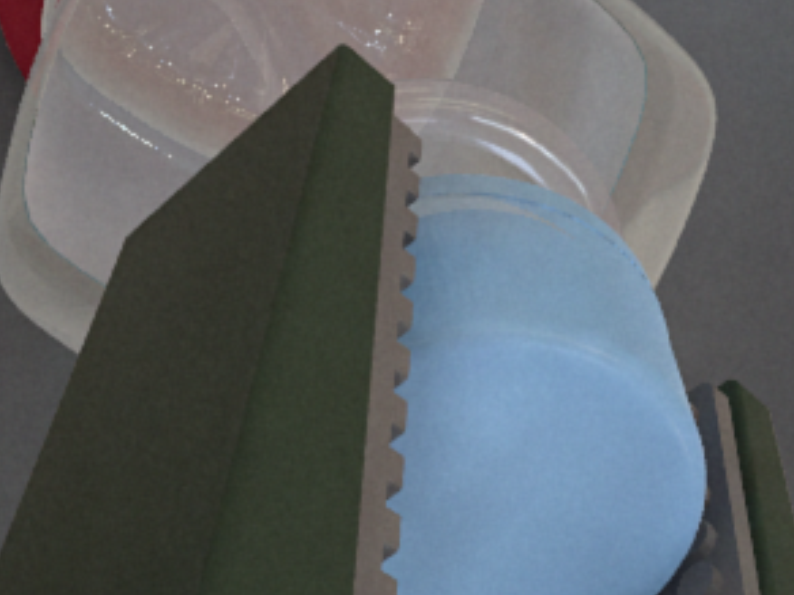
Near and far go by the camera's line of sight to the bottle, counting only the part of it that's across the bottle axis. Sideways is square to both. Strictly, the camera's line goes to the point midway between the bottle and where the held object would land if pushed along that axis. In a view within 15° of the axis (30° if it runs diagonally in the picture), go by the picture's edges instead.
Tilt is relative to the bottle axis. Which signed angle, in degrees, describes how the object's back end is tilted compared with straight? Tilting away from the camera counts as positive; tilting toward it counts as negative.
+9°
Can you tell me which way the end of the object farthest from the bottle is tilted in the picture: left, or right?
Left
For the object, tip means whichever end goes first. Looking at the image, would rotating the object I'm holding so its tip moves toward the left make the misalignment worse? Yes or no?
No
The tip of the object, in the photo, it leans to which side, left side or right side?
right
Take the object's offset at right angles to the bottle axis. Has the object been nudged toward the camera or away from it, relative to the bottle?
Away from it
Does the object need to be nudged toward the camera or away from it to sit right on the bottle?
Toward it
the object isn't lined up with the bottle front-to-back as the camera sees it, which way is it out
back, away from the camera
